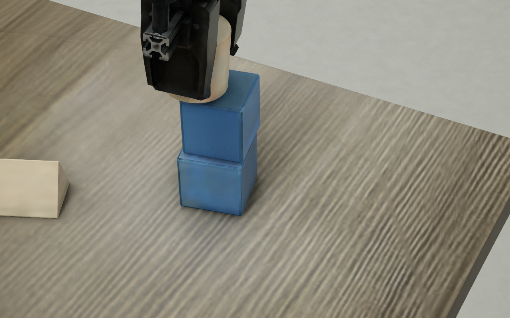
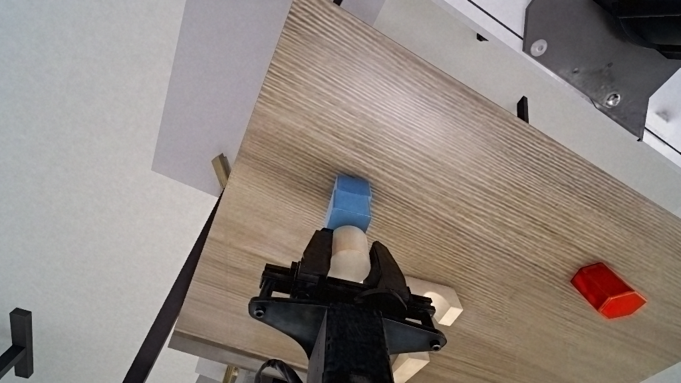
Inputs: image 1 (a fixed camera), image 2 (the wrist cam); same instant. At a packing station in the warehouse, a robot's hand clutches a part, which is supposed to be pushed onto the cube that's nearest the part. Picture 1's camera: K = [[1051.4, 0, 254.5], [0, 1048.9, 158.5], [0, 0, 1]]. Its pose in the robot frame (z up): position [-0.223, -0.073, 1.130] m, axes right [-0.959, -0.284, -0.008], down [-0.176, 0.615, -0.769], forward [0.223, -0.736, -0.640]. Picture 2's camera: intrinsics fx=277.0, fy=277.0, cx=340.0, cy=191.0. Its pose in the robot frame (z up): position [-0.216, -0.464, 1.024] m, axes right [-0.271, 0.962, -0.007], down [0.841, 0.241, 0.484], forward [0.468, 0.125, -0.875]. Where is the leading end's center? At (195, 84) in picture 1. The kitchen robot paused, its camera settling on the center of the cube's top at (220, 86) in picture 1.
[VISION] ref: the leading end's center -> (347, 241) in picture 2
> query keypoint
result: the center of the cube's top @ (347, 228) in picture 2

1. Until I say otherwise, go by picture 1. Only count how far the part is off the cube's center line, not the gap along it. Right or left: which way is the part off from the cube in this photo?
It's off to the left.

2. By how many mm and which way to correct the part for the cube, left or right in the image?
10.9 mm right

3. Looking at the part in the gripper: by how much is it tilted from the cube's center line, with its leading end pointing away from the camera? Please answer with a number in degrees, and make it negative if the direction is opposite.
1

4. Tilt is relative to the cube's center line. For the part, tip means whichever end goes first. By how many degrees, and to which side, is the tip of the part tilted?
4° to the left

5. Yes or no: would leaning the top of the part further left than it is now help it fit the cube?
yes
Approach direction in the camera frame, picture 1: [0.01, 0.77, 0.64]
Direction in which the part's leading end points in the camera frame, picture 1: [-0.07, 0.76, 0.64]
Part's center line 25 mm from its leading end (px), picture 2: (348, 263)
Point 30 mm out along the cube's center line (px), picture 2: (347, 256)
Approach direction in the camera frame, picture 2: [0.01, -0.48, 0.87]
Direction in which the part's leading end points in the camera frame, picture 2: [0.00, -0.42, 0.91]
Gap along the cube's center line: 1.8 mm
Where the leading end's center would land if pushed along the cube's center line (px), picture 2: (347, 240)
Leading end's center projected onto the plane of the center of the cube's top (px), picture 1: (195, 87)
